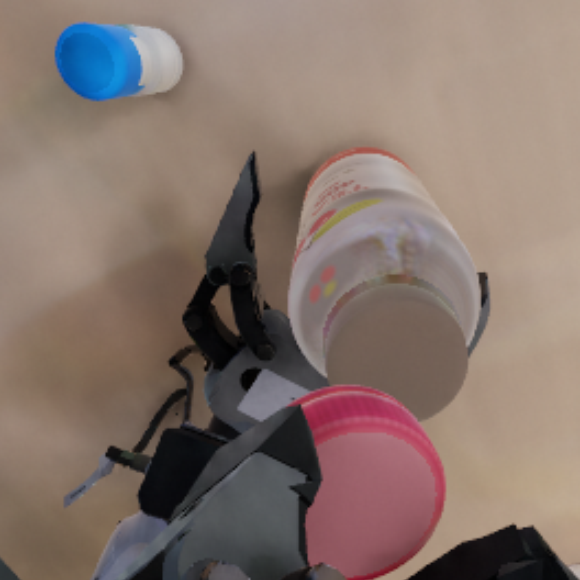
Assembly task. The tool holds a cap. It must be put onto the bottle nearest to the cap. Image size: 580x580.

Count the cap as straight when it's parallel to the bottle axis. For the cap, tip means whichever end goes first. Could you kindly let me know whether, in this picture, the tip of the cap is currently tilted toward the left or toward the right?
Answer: The tip is tilted toward the left.

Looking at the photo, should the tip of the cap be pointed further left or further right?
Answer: It should be pointed further right.

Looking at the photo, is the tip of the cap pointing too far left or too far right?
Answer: It's pointing too far left.

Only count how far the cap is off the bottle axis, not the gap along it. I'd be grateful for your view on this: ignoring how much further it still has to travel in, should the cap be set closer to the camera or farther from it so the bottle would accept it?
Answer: closer

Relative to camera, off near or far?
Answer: Far

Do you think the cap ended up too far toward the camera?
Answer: No

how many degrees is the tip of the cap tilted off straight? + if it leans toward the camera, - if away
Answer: -9°

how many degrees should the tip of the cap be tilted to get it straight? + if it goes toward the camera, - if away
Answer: +9°

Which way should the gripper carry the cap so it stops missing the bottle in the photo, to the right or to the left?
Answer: It should carry it to the right.
